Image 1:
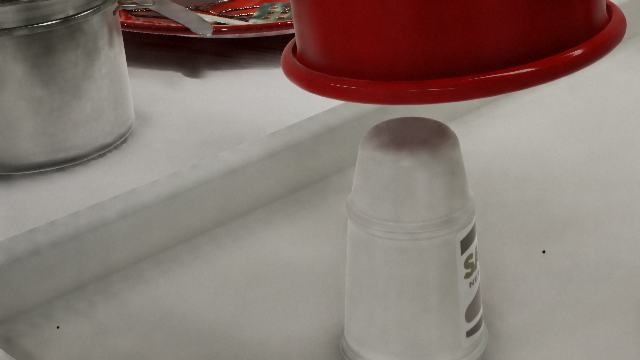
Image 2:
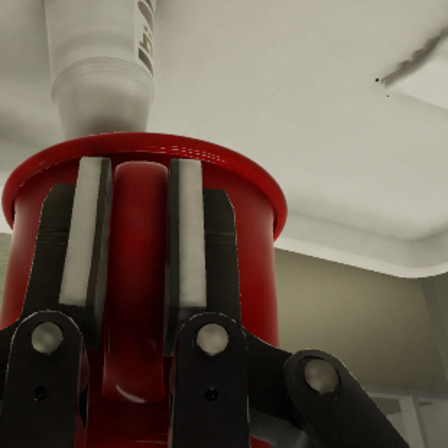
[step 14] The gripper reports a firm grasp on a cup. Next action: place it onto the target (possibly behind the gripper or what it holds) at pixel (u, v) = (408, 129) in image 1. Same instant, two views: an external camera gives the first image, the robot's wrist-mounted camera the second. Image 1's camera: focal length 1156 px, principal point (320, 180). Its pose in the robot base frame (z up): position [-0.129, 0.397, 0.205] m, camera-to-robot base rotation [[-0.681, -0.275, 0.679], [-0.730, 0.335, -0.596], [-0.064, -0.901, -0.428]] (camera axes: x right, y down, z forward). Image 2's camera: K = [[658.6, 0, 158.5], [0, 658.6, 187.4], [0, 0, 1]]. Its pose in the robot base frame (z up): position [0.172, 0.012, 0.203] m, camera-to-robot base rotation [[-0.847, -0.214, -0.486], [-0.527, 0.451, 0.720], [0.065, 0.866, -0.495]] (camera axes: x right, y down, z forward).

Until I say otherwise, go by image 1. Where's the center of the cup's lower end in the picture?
(450, 49)

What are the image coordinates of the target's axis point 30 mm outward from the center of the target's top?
(405, 27)

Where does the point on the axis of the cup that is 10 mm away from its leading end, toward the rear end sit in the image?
(446, 13)

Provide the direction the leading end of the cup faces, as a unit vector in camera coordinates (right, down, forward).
[0.15, 0.91, 0.38]

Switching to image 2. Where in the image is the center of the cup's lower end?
(144, 209)

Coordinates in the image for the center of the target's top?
(105, 149)

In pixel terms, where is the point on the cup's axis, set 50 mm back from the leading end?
(137, 359)

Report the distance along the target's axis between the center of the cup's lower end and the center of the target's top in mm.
24.1 mm

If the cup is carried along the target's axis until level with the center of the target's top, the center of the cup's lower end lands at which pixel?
(140, 147)

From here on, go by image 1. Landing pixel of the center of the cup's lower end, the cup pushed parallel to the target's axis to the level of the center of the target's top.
(452, 131)

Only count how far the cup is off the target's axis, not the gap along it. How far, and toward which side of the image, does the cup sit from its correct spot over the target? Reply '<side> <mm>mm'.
right 12.1mm

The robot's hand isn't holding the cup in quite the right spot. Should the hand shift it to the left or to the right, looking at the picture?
It should shift it to the left.

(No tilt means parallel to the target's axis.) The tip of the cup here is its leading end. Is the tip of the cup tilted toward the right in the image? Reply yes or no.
yes

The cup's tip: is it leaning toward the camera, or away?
toward

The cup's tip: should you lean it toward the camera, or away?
away
